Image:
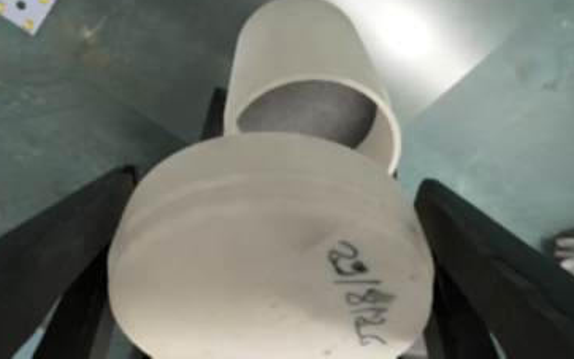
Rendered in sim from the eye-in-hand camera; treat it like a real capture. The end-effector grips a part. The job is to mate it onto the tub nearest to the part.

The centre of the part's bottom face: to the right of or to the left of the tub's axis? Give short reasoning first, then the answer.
Leading end at (269, 240), tub at (311, 151)
Gap along the axis ≈ 36.3 mm
Pushed straight on, it lands at (269, 136)
Its miss has a component of 40.5 px left
Scale that way ≈ 3.38 px/mm
Offset = 40.5 / 3.38 = 12.0 mm
Answer: Left
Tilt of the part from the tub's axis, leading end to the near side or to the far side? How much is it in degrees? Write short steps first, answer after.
Leading end at (269, 240)
10 mm back along its center line: (269, 285)
If it were straight, that would be at (269, 282)
The difference has a component of 2.8 px to the far side
At about 3.47 px/mm, that's 2.8 / 3.47 = 0.8 mm
Its back end leans asin(0.8 / 10) = 5° that way, so its leading end points to the near side
Answer: Near side, 5°
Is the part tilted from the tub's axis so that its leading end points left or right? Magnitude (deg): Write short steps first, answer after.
Leading end at (269, 240)
10 mm back along its center line: (269, 285)
If it were straight, that would be at (269, 282)
The difference has a component of 0.9 px left
At about 5.08 px/mm, that's 0.9 / 5.08 = 0.2 mm
Its back end leans asin(0.2 / 10) = 1° that way, so its leading end points right
Answer: Right, 1°
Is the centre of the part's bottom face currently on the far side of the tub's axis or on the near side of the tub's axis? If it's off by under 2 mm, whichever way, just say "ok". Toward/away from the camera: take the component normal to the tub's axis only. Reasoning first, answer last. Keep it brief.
Leading end at (269, 240), tub at (311, 151)
Gap along the axis ≈ 36.3 mm
Pushed straight on, it lands at (269, 136)
Its miss has a component of 17.3 px to the near side
Scale that way ≈ 2.74 px/mm
Offset = 17.3 / 2.74 = 6.3 mm
Answer: Near side
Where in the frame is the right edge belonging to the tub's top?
(401, 146)
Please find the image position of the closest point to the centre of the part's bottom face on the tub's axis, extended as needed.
(325, 258)
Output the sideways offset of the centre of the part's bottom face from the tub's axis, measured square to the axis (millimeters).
13.6 mm
